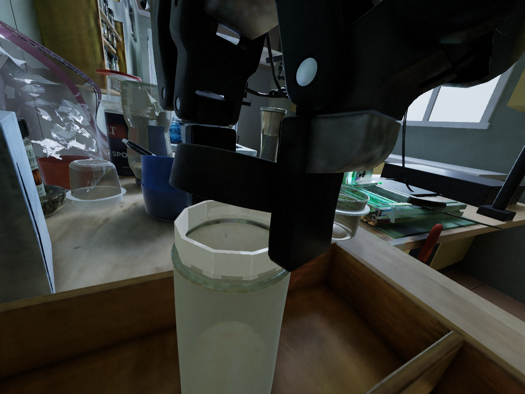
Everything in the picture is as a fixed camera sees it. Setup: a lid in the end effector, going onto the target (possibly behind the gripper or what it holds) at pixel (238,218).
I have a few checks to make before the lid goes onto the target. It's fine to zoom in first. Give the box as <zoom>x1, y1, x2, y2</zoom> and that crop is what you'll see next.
<zoom>60, 100, 310, 350</zoom>
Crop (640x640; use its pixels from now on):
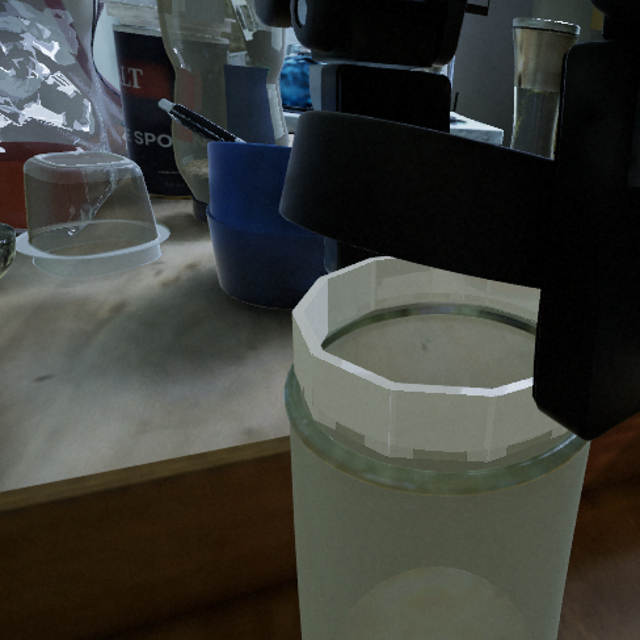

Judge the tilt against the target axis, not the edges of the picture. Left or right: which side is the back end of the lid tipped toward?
Right

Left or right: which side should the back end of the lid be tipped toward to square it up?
Left

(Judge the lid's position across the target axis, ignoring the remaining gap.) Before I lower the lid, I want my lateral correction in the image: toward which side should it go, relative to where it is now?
The left.

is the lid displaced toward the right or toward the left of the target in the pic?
toward the right

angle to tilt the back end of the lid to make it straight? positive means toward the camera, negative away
+13°

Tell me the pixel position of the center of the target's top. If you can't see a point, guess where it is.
(455, 304)

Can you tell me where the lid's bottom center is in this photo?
(466, 248)

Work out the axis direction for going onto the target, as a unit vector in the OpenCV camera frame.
[-0.12, 0.94, 0.33]

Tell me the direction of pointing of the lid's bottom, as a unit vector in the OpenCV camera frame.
[-0.23, 0.97, 0.10]

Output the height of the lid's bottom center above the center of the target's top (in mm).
8.9 mm

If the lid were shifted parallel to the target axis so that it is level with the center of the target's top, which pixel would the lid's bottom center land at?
(461, 304)

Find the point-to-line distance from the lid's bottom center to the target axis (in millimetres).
1.0 mm
